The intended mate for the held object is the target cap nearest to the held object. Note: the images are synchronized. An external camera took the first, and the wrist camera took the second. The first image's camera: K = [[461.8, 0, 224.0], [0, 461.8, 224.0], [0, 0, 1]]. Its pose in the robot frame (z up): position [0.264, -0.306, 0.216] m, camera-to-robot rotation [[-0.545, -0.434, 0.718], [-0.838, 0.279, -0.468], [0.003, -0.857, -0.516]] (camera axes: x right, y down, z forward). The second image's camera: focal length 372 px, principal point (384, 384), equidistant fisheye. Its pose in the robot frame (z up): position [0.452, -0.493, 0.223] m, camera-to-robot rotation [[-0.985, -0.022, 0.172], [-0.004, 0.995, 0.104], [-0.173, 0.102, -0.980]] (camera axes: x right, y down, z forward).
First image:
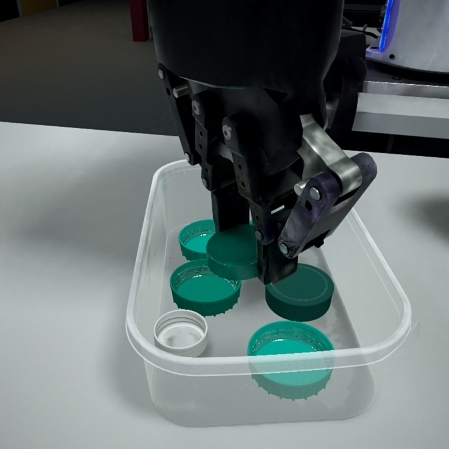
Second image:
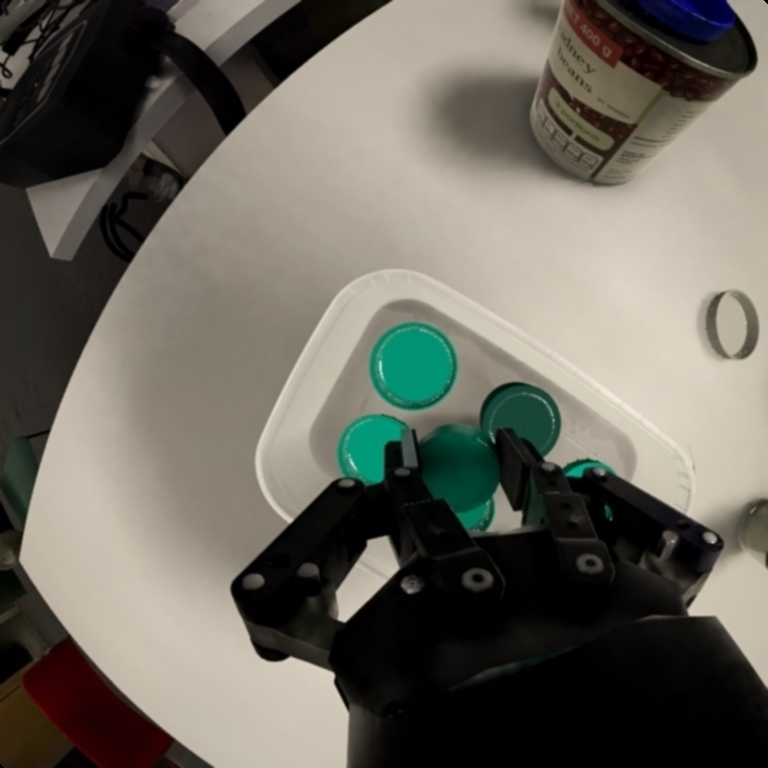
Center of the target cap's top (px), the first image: (205, 278)
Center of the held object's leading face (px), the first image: (242, 257)
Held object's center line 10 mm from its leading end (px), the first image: (240, 244)
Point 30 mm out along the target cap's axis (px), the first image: (204, 234)
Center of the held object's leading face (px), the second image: (455, 465)
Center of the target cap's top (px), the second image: (454, 511)
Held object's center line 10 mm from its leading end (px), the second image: (455, 475)
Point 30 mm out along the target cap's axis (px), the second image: (454, 541)
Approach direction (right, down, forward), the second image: [0.17, -0.10, 0.98]
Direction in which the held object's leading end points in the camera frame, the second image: [0.19, -0.23, 0.95]
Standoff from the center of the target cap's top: 4.4 mm
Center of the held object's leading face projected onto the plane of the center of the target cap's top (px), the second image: (455, 462)
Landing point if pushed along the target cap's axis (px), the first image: (241, 263)

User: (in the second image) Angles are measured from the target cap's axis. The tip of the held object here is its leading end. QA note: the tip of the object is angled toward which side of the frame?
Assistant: Right

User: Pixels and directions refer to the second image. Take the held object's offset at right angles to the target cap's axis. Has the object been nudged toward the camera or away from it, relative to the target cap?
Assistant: Toward it

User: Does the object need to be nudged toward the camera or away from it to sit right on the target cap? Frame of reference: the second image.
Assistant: Away from it

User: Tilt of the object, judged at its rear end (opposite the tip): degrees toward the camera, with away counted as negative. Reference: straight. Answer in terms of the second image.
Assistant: -8°

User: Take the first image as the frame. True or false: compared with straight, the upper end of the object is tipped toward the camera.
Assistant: True

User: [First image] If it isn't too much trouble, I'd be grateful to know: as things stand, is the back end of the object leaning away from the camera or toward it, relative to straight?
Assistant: Toward

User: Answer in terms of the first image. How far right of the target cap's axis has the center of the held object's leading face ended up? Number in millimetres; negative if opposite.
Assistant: 21.2
